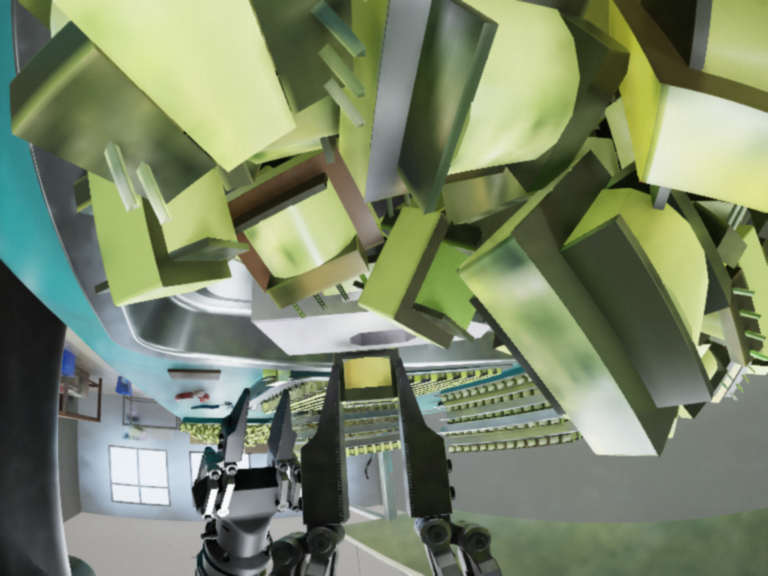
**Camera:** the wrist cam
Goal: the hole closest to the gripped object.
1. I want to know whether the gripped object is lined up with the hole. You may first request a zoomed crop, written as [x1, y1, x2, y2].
[250, 270, 440, 460]
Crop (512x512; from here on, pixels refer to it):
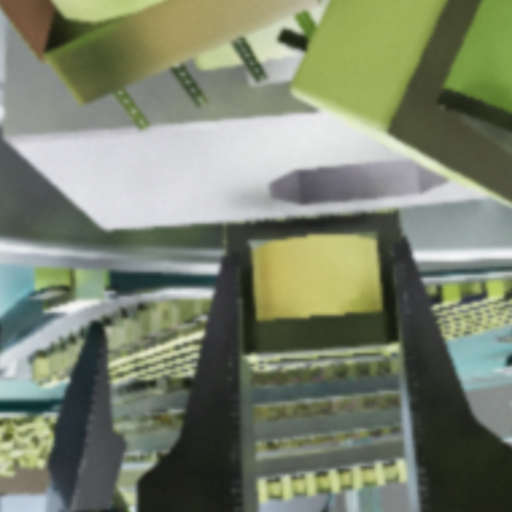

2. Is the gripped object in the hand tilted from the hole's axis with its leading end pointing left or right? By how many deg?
Right, 1 deg

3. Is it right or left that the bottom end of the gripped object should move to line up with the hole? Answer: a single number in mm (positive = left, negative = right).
-7.3

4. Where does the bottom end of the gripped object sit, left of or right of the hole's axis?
Left

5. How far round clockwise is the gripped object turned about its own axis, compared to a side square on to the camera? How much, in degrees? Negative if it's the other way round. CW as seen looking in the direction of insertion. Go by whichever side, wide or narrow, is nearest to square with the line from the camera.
-1

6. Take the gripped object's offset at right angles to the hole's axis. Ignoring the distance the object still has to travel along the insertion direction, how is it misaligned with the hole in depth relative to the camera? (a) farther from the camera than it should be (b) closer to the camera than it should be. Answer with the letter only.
a

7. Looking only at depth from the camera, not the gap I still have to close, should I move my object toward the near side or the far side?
Toward the near side.

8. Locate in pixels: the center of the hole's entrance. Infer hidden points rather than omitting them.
(361, 183)

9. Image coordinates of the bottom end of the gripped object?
(312, 223)

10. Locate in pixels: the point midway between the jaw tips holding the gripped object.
(314, 232)

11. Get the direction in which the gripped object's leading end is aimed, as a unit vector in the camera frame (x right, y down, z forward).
[-0.09, -0.91, 0.40]

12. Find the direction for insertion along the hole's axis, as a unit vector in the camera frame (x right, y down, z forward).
[-0.10, -0.92, 0.38]

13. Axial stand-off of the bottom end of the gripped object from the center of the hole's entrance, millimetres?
3.9 mm

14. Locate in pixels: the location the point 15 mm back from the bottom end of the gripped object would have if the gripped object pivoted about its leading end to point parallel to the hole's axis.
(322, 328)

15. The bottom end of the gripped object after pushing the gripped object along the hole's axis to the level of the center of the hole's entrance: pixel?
(310, 196)

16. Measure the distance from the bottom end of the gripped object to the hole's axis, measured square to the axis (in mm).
8.8 mm
